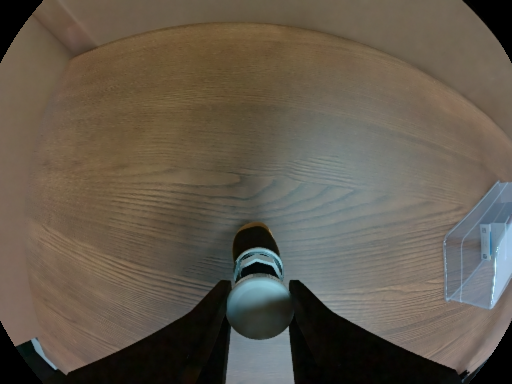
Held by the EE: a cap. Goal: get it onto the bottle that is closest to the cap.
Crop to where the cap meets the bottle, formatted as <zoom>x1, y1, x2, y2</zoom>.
<zoom>190, 240, 310, 360</zoom>
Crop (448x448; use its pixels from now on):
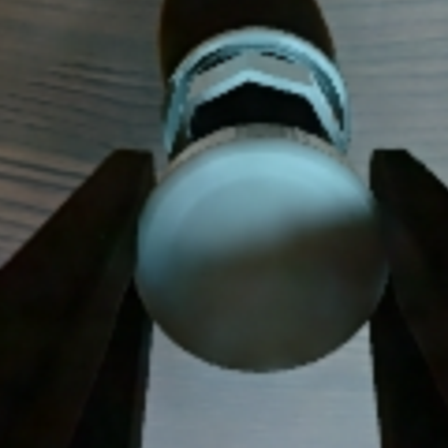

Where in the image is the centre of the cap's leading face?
(260,232)

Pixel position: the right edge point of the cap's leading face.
(374,226)

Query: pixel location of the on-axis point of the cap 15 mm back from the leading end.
(260,260)

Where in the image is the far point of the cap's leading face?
(262,334)

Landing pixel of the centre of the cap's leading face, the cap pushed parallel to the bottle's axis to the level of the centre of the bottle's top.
(259,207)

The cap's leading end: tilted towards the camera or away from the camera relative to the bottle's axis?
away

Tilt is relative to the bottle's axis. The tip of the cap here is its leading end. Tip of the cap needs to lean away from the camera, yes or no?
No

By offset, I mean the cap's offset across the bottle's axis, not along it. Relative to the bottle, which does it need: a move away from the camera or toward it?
toward

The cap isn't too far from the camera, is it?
Yes, it is.
